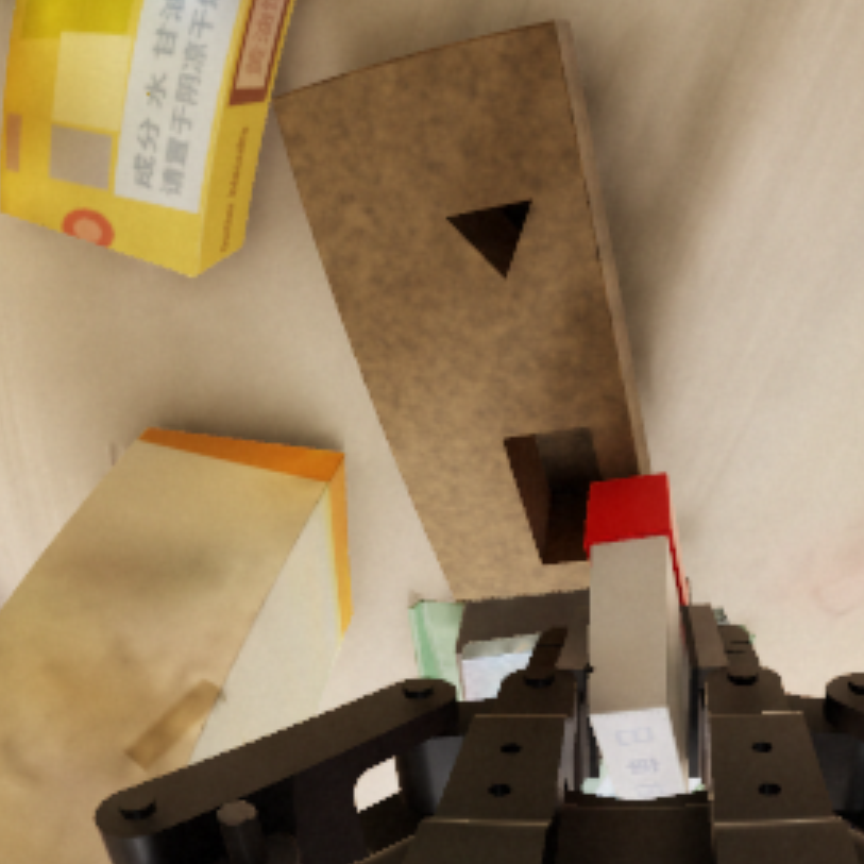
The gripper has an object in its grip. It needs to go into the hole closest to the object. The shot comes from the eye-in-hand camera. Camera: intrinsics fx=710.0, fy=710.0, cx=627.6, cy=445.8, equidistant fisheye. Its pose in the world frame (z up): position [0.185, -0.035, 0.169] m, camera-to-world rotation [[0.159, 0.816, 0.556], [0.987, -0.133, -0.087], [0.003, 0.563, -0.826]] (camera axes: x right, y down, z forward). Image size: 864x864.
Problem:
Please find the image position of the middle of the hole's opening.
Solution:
(563, 501)

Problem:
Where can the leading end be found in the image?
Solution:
(641, 541)

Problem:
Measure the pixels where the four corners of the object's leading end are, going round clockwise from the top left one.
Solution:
(589, 482), (667, 471), (688, 593), (618, 602)

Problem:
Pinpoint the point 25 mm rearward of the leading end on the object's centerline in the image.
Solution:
(642, 612)

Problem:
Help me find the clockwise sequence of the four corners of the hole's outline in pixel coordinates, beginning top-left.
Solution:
(501, 438), (589, 426), (619, 556), (542, 565)

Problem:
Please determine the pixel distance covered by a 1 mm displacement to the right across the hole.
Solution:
4.2

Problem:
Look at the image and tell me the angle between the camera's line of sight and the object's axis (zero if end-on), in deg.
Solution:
38

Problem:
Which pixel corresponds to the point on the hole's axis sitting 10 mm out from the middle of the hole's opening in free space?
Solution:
(560, 528)

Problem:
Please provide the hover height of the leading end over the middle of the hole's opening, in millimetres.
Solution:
3.7

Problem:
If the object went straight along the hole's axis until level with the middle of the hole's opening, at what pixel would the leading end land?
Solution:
(641, 531)

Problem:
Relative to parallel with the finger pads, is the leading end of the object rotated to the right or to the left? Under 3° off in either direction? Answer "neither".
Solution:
neither

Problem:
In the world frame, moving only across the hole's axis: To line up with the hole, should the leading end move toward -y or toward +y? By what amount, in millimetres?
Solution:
16.8 mm -y

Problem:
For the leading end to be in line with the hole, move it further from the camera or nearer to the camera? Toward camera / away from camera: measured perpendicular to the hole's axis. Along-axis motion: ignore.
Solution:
Nearer

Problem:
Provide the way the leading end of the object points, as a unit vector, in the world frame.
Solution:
[0.07, 0.00, -1.00]

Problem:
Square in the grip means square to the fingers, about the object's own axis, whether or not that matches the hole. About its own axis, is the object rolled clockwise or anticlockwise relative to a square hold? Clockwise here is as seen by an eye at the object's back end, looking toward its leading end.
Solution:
Anticlockwise

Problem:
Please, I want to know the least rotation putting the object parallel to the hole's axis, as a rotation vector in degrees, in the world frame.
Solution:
[0, 4, 0]

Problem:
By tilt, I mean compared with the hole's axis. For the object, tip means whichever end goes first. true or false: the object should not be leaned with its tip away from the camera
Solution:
true

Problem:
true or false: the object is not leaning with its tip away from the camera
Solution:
false

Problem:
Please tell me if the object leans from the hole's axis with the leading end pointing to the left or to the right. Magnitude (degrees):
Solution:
1° right
